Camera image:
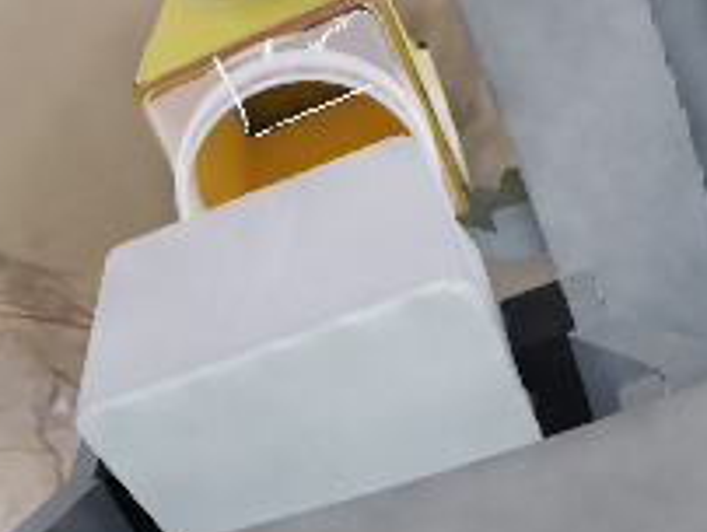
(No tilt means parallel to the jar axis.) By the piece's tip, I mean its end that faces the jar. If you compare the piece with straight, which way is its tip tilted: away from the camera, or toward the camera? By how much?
Toward the camera, 15 degrees

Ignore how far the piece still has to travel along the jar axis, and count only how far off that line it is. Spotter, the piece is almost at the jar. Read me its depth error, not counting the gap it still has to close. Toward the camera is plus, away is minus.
-5 mm

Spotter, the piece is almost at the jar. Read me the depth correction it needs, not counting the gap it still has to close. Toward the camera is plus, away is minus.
+5 mm

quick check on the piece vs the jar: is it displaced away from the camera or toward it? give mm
away from the camera, 5 mm
